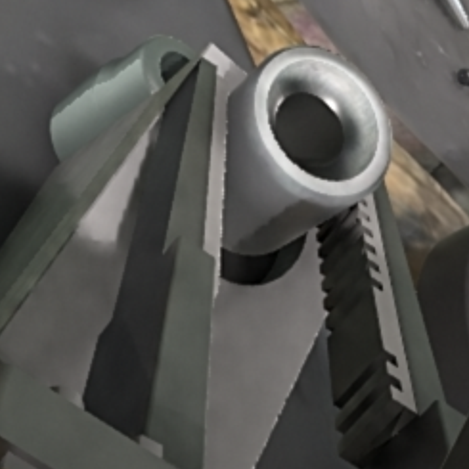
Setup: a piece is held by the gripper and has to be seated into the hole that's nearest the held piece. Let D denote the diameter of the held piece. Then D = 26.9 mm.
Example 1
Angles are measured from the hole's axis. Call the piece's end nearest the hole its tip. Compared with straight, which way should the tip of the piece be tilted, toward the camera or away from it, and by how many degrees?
Toward the camera, 2°

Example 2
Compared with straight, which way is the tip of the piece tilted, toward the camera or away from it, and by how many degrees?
Away from the camera, 2°

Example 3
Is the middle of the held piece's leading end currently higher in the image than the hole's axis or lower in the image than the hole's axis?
Higher

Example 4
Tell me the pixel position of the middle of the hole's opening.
(242, 202)

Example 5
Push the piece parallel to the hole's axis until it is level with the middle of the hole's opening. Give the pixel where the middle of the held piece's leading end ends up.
(240, 182)

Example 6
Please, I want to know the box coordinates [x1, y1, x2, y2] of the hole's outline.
[173, 127, 308, 285]

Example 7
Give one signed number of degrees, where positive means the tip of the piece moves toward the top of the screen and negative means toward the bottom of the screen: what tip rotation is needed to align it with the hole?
3

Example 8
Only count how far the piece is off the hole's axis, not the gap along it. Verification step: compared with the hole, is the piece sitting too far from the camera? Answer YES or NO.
YES

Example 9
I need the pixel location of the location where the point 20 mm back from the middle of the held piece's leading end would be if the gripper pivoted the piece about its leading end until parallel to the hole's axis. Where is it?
(292, 151)

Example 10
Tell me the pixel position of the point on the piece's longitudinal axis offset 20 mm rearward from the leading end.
(286, 147)

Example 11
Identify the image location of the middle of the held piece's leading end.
(243, 180)
